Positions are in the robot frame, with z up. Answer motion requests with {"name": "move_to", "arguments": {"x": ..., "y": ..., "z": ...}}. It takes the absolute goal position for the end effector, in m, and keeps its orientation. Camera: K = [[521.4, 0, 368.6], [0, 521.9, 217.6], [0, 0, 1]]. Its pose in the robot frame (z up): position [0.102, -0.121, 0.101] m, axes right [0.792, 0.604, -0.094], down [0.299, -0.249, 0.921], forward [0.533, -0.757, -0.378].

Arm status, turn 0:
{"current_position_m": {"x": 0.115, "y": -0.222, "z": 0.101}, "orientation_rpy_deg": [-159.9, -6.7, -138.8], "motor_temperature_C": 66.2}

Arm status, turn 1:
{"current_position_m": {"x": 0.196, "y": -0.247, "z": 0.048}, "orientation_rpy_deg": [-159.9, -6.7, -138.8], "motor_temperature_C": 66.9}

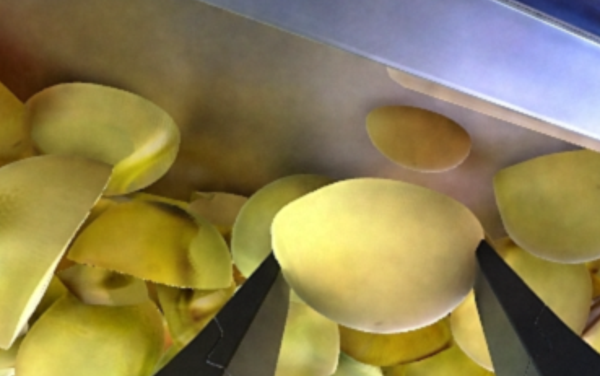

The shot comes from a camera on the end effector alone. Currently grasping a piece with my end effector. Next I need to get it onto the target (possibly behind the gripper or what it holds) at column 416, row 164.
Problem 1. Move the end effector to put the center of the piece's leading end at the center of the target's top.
{"name": "move_to", "arguments": {"x": 0.206, "y": -0.243, "z": 0.018}}
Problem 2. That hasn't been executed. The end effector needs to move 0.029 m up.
{"name": "move_to", "arguments": {"x": 0.196, "y": -0.247, "z": 0.077}}
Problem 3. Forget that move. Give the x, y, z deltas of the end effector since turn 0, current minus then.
{"x": 0.081, "y": -0.025, "z": -0.053}
